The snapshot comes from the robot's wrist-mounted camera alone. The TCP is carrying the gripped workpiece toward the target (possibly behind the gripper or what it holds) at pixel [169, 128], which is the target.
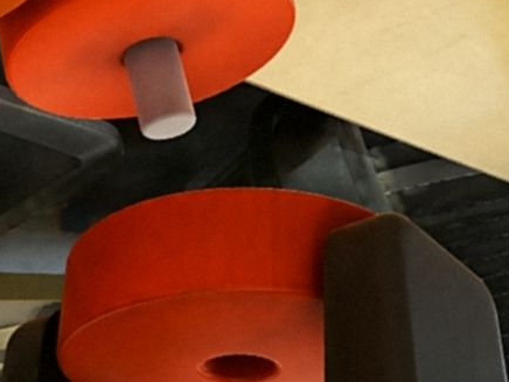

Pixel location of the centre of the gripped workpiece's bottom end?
(245, 272)
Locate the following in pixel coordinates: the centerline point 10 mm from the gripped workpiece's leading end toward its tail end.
(244, 365)
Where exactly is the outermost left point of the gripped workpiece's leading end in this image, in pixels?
(71, 279)
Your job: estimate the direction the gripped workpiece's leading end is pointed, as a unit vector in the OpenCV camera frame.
[-0.01, -0.82, 0.58]
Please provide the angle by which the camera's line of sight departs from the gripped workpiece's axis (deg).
65°
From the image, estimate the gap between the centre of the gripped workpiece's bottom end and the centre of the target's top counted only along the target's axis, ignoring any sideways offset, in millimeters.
22 mm
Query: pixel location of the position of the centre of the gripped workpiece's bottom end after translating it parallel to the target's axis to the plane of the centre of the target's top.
(195, 85)
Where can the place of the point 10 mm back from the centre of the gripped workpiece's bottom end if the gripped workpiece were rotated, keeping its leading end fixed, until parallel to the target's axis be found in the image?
(270, 366)
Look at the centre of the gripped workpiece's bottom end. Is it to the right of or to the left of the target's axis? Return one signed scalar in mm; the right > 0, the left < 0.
4
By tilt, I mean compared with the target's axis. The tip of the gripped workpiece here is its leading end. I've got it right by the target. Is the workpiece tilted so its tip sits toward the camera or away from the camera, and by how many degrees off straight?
Tip away from the camera, 11°
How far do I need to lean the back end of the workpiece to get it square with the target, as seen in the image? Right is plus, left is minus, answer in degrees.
14°
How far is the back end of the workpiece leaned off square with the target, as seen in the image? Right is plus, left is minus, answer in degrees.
-14°
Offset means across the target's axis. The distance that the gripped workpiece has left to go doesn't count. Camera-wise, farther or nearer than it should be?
Nearer
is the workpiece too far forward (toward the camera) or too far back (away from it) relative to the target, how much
too far forward, 10 mm
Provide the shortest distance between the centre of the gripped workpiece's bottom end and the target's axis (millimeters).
11 mm
